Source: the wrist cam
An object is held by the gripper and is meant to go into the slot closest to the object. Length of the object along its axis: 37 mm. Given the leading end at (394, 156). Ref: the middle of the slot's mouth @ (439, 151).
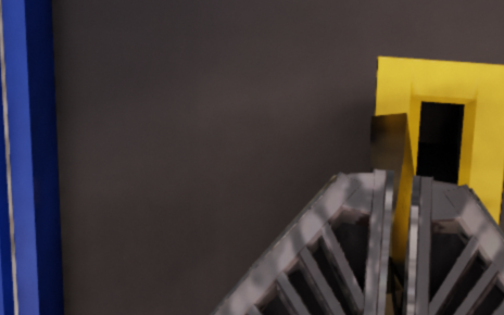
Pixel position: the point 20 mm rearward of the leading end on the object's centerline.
(391, 236)
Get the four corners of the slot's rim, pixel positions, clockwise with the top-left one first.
(414, 98), (472, 102), (463, 201), (407, 197)
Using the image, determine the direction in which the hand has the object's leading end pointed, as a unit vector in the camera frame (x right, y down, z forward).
[0.02, -0.34, 0.94]
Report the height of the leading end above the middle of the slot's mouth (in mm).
12.7
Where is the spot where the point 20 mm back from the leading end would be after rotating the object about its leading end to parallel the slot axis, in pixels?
(386, 236)
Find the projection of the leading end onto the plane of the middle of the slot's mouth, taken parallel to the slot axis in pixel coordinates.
(398, 115)
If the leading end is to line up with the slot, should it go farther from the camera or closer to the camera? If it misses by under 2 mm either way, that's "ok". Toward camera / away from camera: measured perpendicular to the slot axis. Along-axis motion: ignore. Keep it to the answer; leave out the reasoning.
farther
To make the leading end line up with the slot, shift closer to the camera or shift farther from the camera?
farther
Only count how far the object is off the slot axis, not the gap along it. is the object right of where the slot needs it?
no
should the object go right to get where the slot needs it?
yes
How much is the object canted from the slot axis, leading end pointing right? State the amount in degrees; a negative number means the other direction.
-1
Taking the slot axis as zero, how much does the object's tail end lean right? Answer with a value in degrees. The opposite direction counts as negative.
1
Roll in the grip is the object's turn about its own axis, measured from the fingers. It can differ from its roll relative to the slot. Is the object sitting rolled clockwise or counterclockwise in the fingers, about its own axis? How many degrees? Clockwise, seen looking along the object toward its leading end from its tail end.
10° counterclockwise
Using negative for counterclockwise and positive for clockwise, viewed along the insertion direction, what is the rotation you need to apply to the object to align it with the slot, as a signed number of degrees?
+10°
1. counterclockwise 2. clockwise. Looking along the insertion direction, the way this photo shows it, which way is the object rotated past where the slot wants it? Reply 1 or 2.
1
